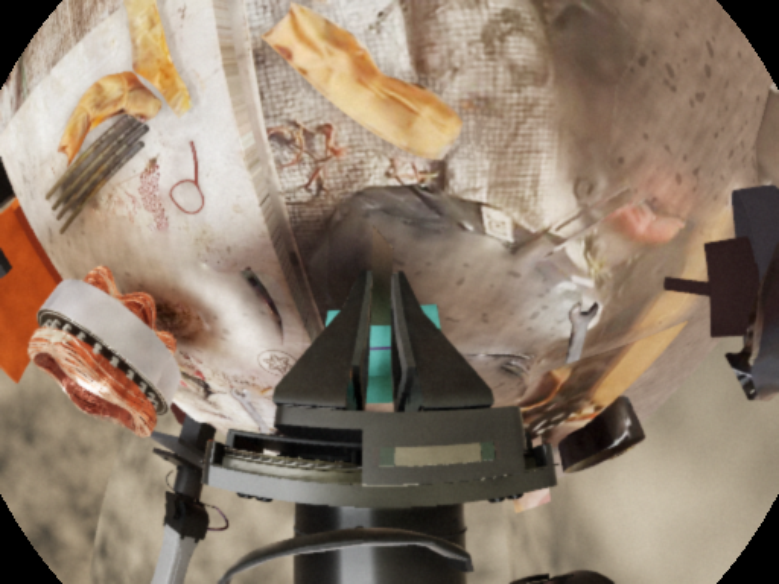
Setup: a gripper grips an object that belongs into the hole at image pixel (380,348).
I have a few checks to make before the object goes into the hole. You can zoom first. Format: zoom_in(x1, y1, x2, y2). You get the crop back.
zoom_in(280, 230, 440, 390)
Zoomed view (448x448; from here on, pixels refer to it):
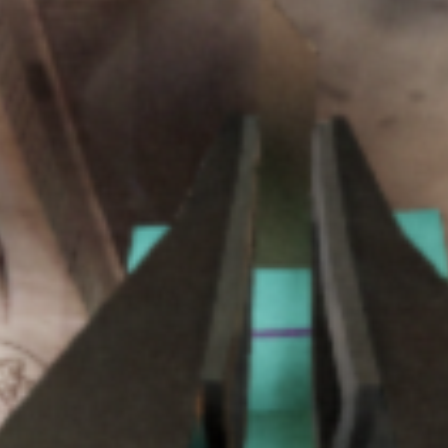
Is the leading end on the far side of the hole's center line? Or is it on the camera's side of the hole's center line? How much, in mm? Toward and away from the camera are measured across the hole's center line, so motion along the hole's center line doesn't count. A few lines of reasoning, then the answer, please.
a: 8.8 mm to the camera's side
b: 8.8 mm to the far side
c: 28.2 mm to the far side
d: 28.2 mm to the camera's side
Leading end at [280, 268], hole at [283, 333]
Gap along the axis ≈ 10.1 mm
Pushed straight in, it lands at [285, 299]
Its miss has a component of 33.0 px away from the camera
Scale that way ≈ 3.73 px/mm
Offset = 33.0 / 3.73 = 8.8 mm
Answer: b
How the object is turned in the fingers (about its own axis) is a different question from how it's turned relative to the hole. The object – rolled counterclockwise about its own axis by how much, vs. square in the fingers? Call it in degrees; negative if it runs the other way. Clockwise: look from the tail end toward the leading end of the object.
+1
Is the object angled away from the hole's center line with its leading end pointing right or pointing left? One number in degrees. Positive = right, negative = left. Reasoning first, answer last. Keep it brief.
Leading end at [280, 268]
50 mm back along its center line: [283, 68]
If it were straight, that would be at [250, 68]
The difference has a component of 32.0 px right
At about 6.08 px/mm, that's 32.0 / 6.08 = 5.3 mm
Its tail end leans asin(5.3 / 50) = 6° that way, so its leading end points left
Answer: -6
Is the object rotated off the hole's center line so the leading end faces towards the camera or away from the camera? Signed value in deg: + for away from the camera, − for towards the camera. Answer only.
+1
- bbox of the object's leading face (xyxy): [251, 266, 310, 270]
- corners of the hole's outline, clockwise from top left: [252, 331], [314, 327], [314, 335], [252, 338]
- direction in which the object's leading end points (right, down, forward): [-0.03, 0.73, 0.68]
